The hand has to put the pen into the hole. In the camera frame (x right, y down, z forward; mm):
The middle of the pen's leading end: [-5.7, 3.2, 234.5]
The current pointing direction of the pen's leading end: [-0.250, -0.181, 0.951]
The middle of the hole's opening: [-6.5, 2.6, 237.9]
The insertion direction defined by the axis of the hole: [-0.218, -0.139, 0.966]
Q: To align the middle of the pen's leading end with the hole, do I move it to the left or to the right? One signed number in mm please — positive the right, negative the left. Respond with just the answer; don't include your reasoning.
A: 0

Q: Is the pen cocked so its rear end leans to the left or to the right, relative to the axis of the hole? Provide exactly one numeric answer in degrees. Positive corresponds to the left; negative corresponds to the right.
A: -2

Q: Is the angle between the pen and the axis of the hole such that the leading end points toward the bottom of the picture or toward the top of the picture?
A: up
